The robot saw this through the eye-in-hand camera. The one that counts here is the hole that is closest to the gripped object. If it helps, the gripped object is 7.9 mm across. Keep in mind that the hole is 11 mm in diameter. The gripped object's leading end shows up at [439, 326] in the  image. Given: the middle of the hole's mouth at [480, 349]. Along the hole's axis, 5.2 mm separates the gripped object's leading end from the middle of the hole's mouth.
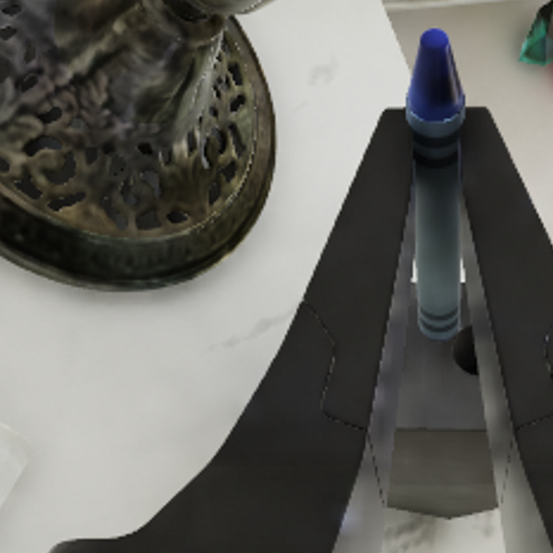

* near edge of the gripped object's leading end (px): [439, 344]
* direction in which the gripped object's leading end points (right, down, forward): [0.04, 0.45, 0.89]
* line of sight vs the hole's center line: 23.7°
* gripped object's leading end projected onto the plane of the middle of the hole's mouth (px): [439, 337]
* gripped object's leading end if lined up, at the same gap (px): [480, 338]
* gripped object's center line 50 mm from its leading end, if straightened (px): [435, 187]
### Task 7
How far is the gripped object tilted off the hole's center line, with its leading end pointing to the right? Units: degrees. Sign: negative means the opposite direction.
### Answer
-0.2
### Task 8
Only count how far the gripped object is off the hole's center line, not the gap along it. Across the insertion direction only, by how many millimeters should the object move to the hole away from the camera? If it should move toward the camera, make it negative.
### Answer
-2.3 mm
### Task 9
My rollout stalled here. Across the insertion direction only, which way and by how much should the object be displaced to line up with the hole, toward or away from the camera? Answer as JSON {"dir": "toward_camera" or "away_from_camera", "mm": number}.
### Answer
{"dir": "toward_camera", "mm": 2.3}
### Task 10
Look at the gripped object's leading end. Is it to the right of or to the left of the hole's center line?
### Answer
left
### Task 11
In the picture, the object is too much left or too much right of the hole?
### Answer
Too much left
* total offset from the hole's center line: 0.83 cm
